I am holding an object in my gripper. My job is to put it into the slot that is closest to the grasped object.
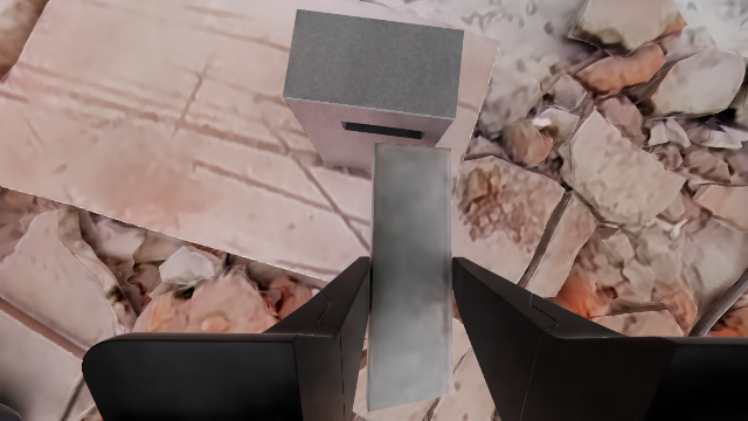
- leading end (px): (411, 146)
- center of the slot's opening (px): (383, 130)
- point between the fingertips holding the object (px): (405, 268)
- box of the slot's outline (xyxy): [340, 121, 425, 138]
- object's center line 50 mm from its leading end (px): (410, 275)
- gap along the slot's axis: 3.9 mm
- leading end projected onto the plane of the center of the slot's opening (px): (412, 136)
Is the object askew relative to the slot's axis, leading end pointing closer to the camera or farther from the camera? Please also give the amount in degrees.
closer, 6°
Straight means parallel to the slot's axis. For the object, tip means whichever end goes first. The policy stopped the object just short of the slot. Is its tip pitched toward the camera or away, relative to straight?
Its tip is pitched toward the camera.
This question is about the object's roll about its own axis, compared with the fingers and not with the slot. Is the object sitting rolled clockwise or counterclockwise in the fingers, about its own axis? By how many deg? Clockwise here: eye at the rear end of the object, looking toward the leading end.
clockwise, 15°
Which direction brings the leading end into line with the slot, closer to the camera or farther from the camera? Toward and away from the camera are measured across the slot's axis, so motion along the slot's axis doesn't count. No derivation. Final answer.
closer
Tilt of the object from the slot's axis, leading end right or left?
left
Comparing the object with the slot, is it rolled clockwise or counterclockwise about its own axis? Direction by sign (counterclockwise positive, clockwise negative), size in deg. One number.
-14
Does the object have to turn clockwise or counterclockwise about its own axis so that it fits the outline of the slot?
counterclockwise
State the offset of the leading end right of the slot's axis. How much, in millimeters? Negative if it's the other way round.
11.6
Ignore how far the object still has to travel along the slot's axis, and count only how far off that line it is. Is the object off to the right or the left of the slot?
It's off to the right.
